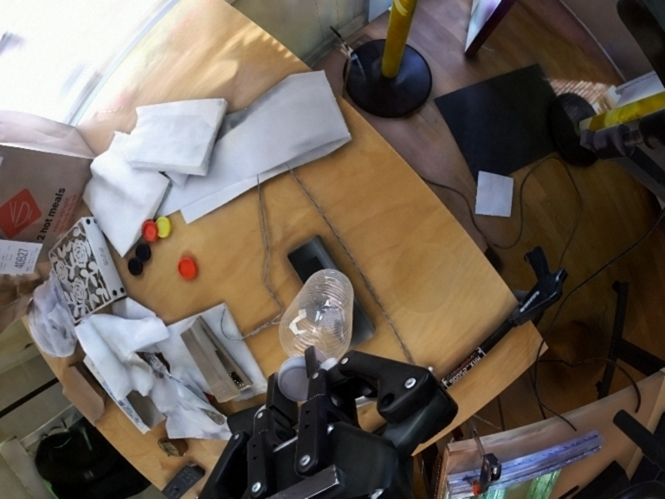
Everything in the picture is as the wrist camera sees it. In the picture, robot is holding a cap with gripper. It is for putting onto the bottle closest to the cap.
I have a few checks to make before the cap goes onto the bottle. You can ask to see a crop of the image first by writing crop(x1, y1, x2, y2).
crop(260, 320, 360, 420)
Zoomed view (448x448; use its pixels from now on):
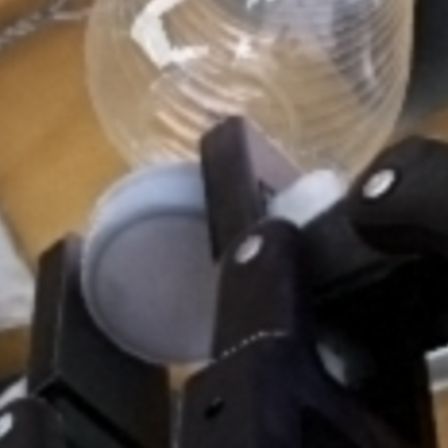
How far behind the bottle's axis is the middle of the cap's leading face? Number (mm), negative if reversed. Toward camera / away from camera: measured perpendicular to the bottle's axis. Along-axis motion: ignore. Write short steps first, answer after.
Leading end at (183, 249), bottle at (218, 138)
Gap along the axis ≈ 33.9 mm
Pushed straight on, it lands at (217, 149)
Its miss has a component of 11.0 px away from the viewer
Scale that way ≈ 5.27 px/mm
Offset = 11.0 / 5.27 = 2.1 mm
Answer: 2.1
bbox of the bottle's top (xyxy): [136, 62, 299, 209]
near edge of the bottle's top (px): (242, 66)
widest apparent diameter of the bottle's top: 166 px
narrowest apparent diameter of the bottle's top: 145 px
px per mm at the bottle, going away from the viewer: 5.3
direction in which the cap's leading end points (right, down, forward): [-0.04, -0.05, 1.00]
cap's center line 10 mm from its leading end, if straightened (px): (171, 284)
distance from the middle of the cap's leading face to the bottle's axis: 2.1 mm
